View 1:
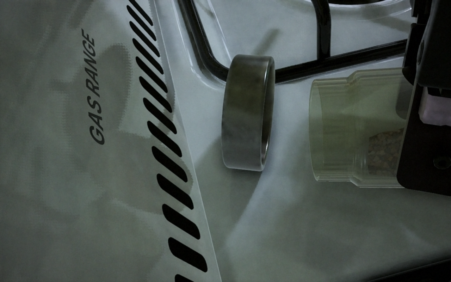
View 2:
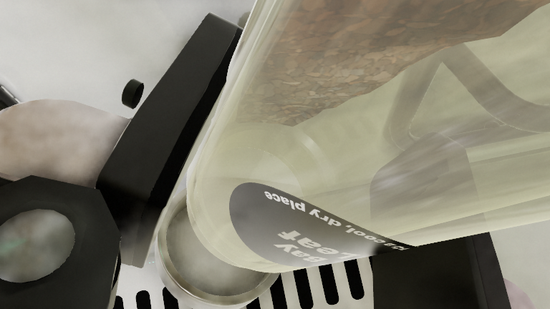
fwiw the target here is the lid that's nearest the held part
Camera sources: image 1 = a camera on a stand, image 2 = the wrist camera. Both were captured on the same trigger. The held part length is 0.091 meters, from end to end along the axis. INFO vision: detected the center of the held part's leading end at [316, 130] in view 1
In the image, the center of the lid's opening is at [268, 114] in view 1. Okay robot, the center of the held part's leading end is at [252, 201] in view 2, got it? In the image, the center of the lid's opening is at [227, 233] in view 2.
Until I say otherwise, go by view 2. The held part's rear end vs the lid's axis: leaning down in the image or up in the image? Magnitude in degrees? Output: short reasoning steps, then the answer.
Leading end at [252, 201]
50 mm back along its center line: [348, 120]
If it were straight, that would be at [333, 75]
The difference has a component of 38.9 px down in the image
At about 4.1 px/mm, that's 38.9 / 4.1 = 9.5 mm
Its rear end leans asin(9.5 / 50) = 11° that way, so its leading end points up in the image
=> Down, 11°
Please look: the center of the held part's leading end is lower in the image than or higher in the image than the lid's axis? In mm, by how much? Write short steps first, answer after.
Leading end at [252, 201], lid at [227, 233]
Gap along the axis ≈ 18.5 mm
Pushed straight in, it lands at [236, 225]
Its miss has a component of 9.4 px up in the image
Scale that way ≈ 2.82 px/mm
Offset = 9.4 / 2.82 = 3.3 mm
=> Higher, 3.3 mm
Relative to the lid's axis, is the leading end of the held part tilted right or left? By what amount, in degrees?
Left, 2°
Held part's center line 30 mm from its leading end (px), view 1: [401, 127]
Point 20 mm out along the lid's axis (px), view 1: [321, 119]
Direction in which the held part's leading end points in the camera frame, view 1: [-0.95, 0.03, 0.32]
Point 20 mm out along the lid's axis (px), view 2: [243, 207]
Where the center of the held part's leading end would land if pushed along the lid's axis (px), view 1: [267, 125]
